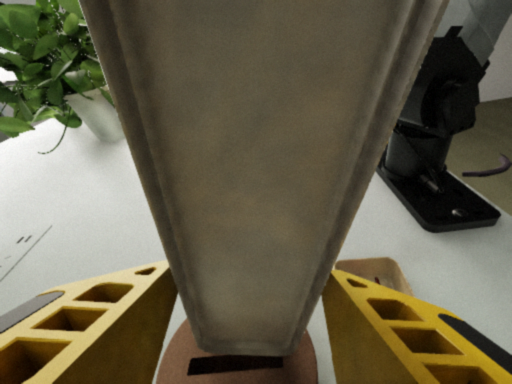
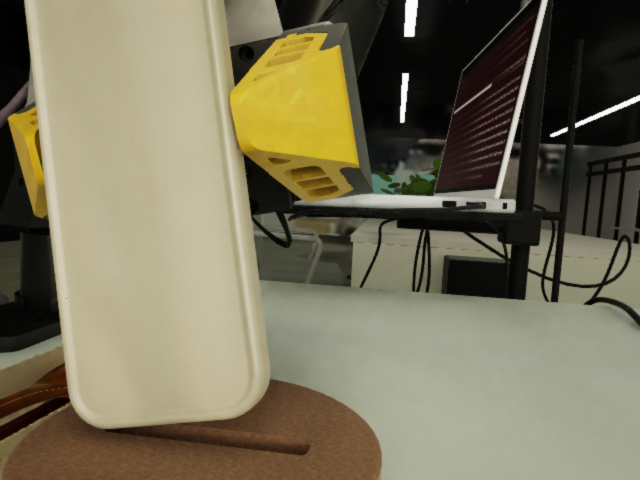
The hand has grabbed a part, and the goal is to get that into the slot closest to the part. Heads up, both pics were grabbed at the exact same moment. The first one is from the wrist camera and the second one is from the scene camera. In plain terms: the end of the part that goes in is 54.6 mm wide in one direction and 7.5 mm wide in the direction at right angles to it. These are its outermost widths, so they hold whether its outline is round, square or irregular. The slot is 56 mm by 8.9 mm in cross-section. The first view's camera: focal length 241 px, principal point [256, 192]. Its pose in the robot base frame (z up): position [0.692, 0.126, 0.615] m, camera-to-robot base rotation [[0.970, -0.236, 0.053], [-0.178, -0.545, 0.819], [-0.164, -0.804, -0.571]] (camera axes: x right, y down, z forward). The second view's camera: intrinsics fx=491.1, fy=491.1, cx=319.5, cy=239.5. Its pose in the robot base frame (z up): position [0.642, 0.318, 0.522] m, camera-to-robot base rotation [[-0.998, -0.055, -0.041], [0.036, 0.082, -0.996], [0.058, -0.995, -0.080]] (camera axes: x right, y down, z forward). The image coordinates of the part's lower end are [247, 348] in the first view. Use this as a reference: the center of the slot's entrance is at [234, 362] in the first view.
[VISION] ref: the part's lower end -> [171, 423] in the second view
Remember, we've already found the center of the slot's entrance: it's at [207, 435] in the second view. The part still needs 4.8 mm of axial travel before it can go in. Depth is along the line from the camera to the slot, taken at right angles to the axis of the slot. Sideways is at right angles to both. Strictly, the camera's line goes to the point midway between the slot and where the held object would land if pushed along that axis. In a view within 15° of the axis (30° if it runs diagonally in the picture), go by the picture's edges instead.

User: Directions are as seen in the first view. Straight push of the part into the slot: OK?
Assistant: Not yet. Swing the part's upper end 7.5 deg left and 10.2 deg away from the camera, pivoting on its leading end. Roll it 2.8 deg counterclockwise, as seen from its upper end. Move the part 9.6 mm left. Then push it straight in.
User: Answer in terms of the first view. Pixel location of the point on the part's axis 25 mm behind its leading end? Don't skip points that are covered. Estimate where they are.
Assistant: [248, 331]
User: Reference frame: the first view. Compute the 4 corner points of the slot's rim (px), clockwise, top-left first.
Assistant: [189, 358], [281, 349], [283, 367], [186, 375]
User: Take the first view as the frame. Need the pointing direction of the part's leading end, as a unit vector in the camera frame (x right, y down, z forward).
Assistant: [-0.04, 0.76, 0.65]
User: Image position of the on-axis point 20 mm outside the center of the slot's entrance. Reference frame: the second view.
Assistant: [210, 363]
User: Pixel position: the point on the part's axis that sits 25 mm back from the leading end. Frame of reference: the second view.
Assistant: [160, 327]
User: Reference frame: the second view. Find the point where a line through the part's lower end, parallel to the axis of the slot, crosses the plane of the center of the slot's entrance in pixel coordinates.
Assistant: [170, 440]
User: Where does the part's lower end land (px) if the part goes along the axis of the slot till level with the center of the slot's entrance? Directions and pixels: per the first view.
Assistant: [248, 351]
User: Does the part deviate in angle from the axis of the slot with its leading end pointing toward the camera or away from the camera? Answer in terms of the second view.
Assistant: Toward
